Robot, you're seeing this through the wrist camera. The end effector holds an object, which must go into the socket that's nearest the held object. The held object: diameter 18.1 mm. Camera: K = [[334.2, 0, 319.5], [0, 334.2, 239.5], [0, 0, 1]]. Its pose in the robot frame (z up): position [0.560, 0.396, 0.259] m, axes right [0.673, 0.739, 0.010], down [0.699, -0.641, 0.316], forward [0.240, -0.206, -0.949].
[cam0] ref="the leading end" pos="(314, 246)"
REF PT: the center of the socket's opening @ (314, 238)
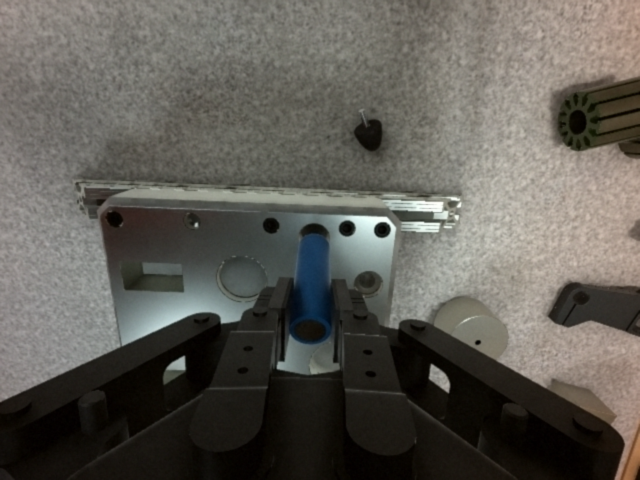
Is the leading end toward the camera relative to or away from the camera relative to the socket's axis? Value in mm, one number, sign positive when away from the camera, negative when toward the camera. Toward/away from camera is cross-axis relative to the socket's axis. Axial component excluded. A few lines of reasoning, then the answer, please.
Leading end at (314, 246), socket at (314, 238)
Gap along the axis ≈ 8.5 mm
Pushed straight in, it lands at (314, 241)
Its miss has a component of 3.1 px away from the camera
Scale that way ≈ 1.57 px/mm
Offset = 3.1 / 1.57 = 2.0 mm
=> 2.0

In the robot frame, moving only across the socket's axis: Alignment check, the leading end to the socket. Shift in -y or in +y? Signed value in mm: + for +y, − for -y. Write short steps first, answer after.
Move right ≈ -0.1 mm, along [0.69, 0.72, 0.00]
Move away from the camera ≈ -2.0 mm, along [0.72, -0.69, 0.00]
y: -0.1 × 0.72 + -2.0 × -0.69 = 1.3 mm
=> 1.3

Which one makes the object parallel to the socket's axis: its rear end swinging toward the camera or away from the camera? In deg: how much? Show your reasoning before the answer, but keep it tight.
Leading end at (314, 246)
50 mm back along its center line: (311, 307)
If it were straight, that would be at (313, 284)
The difference has a component of 25.4 px away from the camera
At about 2.0 px/mm, that's 25.4 / 2.0 = 12.7 mm
Its rear end leans asin(12.7 / 50) = 15° that way, so its leading end points toward the camera
=> 15° toward

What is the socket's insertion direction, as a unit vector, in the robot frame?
[0.00, 0.00, -1.00]

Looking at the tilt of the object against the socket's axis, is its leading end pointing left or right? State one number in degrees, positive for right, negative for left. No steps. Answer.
1

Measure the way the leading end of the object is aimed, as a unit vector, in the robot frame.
[-0.17, 0.19, -0.97]
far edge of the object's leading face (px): (313, 258)
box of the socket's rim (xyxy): [298, 223, 329, 252]
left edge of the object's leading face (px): (298, 245)
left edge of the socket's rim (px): (298, 238)
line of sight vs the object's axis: 34°
